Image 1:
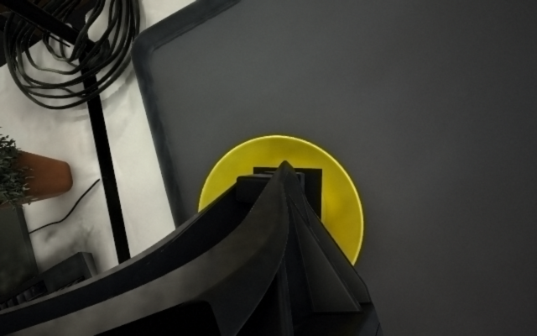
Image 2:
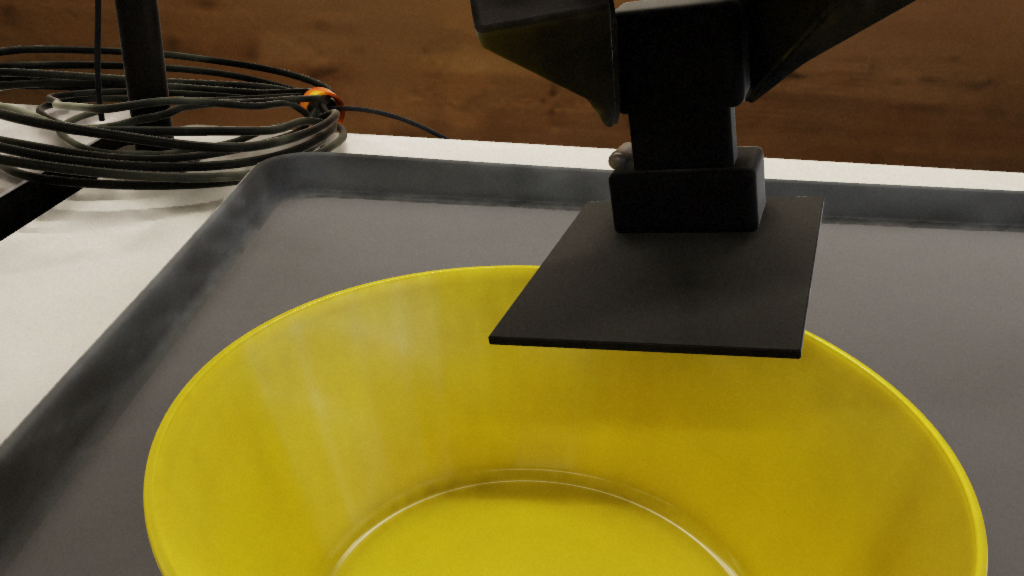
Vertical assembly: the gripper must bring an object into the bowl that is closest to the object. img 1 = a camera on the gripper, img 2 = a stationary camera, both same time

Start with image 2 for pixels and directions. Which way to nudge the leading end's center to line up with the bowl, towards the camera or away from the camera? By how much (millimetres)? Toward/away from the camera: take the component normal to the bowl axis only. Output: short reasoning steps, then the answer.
Image 2: leading end at [671, 267], bowl at [560, 419]
Image 1: leading end at [284, 209], bowl at [272, 218]
Let g be the gap along the axis, d the offset away from image 2's camera, and s the offset to the right in image 2
s ≈ 20.8 mm
In image 2 it looks 35.7 mm out along the axis: 0.83 g + 0.55 d - 0.03 s = 35.7
In image 1 it looks 2.7 mm across the axis (right is positive): -0.79 d + 0.61 s = 2.7
Solving: g = 35.4 mm, d = 12.6 mm
=> Towards, 12.6 mm

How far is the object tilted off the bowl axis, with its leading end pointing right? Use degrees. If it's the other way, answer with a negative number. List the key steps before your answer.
Leading end at [671, 267]
50 mm back along its center line: [649, 40]
If it were straight, that would be at [704, 36]
The difference has a component of 54.9 px left
At about 5.14 px/mm, that's 54.9 / 5.14 = 10.7 mm
Its tail end leans asin(10.7 / 50) = 12° that way, so its leading end points right
=> +12

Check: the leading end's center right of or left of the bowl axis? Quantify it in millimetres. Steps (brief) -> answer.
Leading end at [671, 267], bowl at [560, 419]
Gap along the axis ≈ 35.4 mm
Pushed straight in, it lands at [652, 402]
Its miss has a component of 89.2 px right
Scale that way ≈ 4.29 px/mm
Offset = 89.2 / 4.29 = 20.8 mm
=> Right, 20.8 mm

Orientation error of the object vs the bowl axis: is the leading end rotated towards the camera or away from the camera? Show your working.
If it were straight, the object would be seen about 67° from end-on
It's seen about 64° from end-on
Its tail end leans 67 - 64 = 3° towards the camera, so its leading end points away from the camera
=> Away

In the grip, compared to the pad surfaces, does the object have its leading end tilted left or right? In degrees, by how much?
0°

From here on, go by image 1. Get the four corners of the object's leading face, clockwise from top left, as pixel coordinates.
[254, 166], [322, 168], [320, 258], [253, 243]

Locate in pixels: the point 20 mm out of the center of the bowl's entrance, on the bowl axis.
[267, 222]

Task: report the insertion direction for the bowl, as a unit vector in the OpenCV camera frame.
[0.22, 0.06, 0.97]

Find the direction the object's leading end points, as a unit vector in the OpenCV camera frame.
[0.41, -0.04, 0.91]

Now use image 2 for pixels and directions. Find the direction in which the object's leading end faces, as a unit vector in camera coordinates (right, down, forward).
[0.17, 0.88, 0.44]

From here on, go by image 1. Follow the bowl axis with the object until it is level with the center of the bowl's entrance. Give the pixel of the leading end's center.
[289, 203]
